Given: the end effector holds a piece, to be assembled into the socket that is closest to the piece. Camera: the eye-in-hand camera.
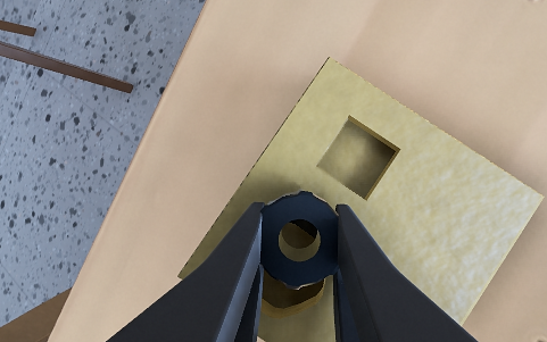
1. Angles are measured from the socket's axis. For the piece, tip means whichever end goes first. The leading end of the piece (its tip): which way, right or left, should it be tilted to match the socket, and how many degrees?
Right, 4°
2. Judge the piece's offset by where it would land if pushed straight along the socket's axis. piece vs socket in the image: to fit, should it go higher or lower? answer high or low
low
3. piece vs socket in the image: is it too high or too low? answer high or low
high
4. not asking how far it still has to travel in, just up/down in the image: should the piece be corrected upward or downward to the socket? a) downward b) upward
a
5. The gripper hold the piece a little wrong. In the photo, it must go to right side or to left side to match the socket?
Left side
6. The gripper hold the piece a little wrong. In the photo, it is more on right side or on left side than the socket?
Right side
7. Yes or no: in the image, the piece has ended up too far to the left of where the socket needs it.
No
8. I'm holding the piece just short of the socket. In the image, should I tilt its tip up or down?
Down
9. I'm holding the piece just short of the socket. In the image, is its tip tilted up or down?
Up
